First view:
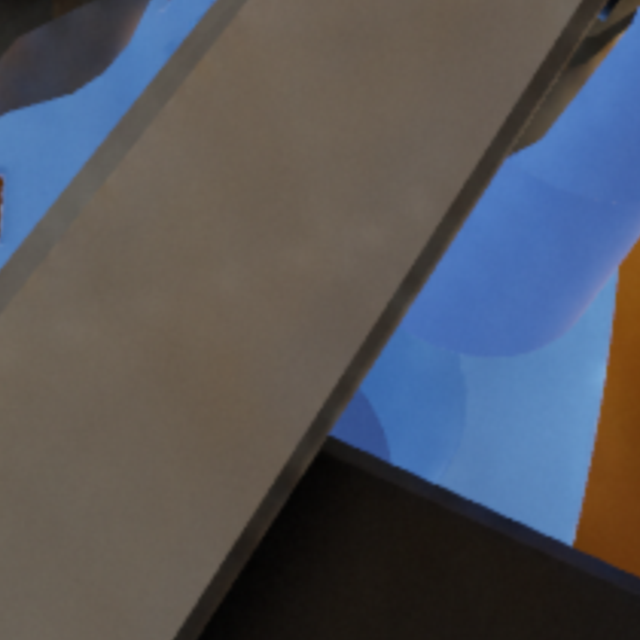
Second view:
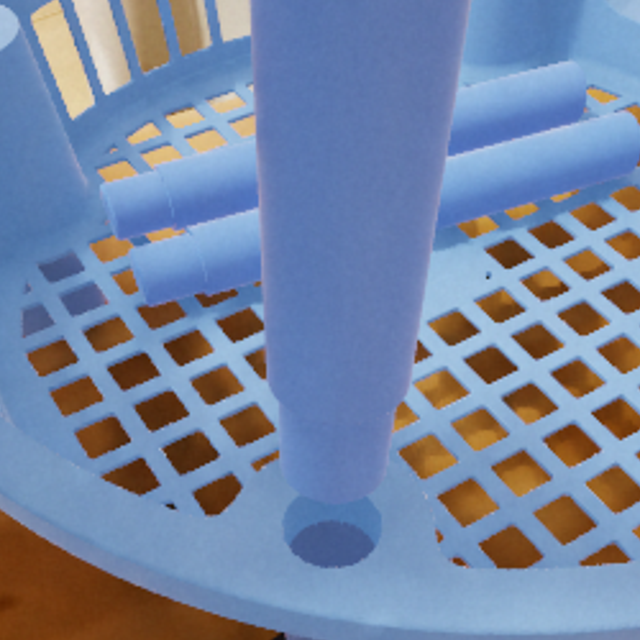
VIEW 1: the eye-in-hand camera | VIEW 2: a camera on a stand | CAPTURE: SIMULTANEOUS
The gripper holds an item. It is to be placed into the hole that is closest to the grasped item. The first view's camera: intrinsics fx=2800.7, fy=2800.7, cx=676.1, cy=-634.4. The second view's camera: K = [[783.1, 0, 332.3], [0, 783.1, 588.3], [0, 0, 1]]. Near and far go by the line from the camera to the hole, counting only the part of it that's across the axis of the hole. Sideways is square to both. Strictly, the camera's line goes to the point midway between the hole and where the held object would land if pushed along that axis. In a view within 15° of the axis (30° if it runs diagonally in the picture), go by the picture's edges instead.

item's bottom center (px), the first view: (459, 232)
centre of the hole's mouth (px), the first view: (335, 376)
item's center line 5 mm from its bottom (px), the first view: (489, 187)
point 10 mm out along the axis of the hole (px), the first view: (396, 301)
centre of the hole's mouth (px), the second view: (332, 525)
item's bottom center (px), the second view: (333, 465)
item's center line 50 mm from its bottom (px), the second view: (350, 170)
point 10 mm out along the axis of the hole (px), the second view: (332, 493)
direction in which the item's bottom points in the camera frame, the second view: [-0.04, 0.54, 0.84]
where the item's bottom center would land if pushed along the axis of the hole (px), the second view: (333, 527)
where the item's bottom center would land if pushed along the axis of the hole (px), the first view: (342, 374)

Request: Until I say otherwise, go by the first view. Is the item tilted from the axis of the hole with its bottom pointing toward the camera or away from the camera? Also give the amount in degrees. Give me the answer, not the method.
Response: 0 deg

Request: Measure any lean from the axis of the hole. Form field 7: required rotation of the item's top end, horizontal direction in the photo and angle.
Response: Right, 4°

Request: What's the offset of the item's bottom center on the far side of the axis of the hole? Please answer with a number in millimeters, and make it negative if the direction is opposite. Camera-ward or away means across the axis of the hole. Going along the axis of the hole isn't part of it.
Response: 0.5

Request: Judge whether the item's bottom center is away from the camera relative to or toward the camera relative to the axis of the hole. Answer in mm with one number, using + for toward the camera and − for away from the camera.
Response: -0.5
